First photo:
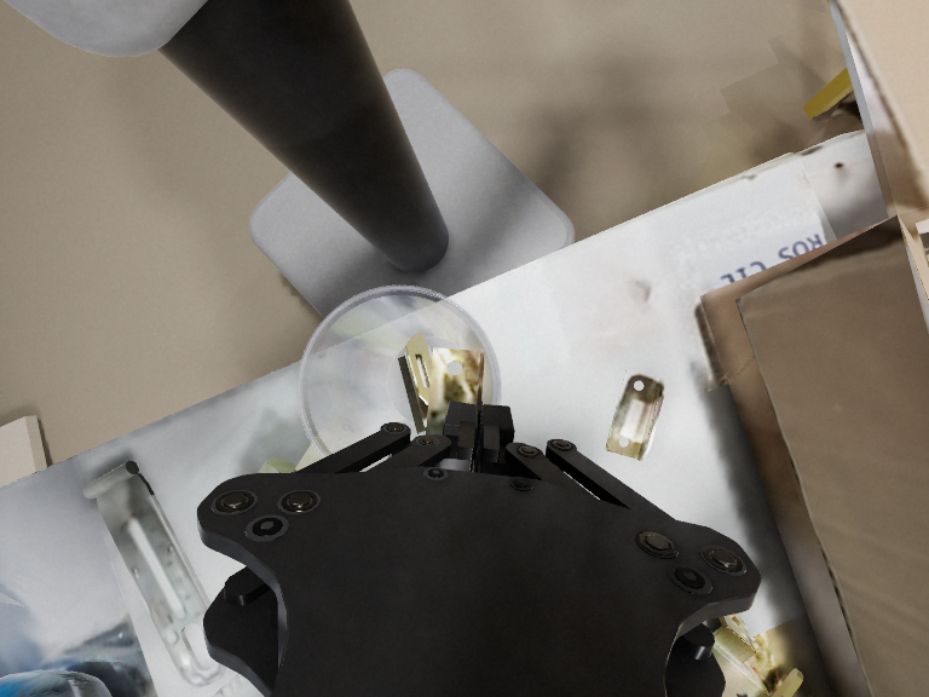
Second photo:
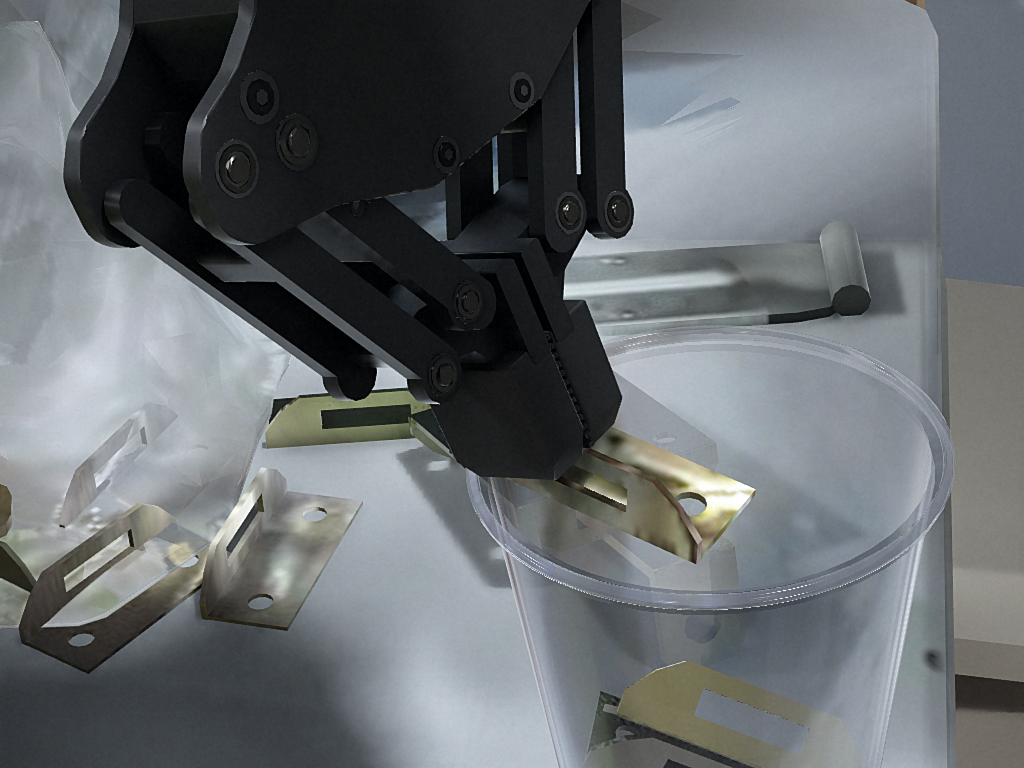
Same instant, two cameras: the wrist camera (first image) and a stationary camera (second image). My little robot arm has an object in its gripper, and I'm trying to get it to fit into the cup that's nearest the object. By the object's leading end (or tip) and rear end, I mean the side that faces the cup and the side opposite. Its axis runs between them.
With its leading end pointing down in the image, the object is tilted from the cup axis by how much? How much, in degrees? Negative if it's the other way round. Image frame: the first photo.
8.1
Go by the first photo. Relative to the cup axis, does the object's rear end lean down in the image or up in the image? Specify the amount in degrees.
8.1° up
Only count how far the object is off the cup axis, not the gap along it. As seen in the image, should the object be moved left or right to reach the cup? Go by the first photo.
Left
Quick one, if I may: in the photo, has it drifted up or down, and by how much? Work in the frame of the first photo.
Down, 7 mm
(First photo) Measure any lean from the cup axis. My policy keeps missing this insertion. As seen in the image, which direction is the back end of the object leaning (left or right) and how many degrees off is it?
Right, 5.1 degrees
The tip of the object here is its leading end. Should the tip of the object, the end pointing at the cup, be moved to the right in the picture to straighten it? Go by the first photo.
Yes
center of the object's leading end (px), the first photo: [453, 411]
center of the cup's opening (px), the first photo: [396, 388]
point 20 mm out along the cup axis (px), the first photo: [381, 391]
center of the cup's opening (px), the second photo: [709, 451]
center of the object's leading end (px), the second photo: [601, 475]
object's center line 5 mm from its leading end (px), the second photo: [602, 448]
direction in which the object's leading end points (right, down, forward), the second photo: [-0.02, 0.75, 0.66]
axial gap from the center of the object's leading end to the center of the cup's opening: 7 mm
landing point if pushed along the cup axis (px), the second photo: [603, 515]
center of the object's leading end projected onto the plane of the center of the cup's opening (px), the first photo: [456, 409]
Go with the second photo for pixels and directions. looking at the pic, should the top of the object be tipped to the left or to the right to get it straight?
left
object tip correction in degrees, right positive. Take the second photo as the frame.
4.7
